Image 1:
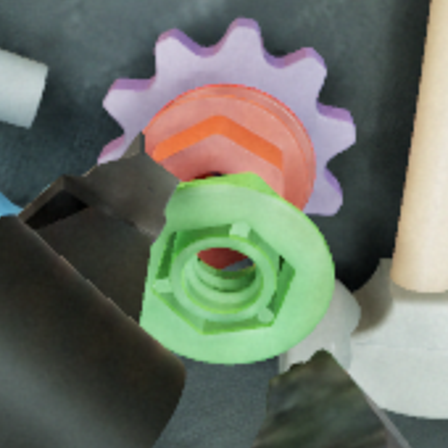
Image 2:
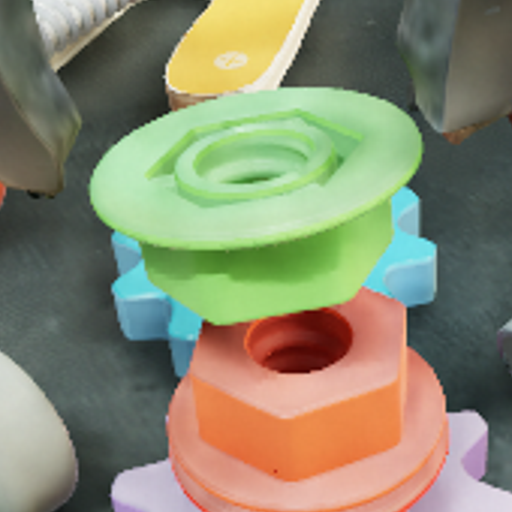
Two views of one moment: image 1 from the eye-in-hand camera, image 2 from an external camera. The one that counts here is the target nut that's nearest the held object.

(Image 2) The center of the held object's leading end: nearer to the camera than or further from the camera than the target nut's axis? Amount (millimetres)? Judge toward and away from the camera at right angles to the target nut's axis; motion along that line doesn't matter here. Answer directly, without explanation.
Nearer, 2 mm
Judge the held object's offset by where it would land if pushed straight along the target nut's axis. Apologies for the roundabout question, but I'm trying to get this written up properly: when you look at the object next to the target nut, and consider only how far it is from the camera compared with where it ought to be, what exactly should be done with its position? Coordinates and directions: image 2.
Move it farther from the camera
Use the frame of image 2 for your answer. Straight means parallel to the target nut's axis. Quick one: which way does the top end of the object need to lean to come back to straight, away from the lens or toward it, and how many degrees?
Toward the lens, 6.9°
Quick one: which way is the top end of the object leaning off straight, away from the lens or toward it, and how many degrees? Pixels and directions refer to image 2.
Away from the lens, 6.9°
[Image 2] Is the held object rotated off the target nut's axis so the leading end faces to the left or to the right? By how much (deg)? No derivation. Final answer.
Right, 3.4°
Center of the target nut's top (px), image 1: [214, 205]
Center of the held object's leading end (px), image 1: [228, 239]
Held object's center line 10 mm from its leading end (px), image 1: [223, 273]
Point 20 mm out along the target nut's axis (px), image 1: [209, 255]
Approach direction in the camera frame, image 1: [0.06, -0.21, 0.98]
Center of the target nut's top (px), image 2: [299, 336]
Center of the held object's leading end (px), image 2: [271, 259]
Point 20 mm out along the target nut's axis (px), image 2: [286, 190]
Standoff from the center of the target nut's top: 13 mm
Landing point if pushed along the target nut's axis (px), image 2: [280, 348]
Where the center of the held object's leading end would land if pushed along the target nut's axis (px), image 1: [230, 208]
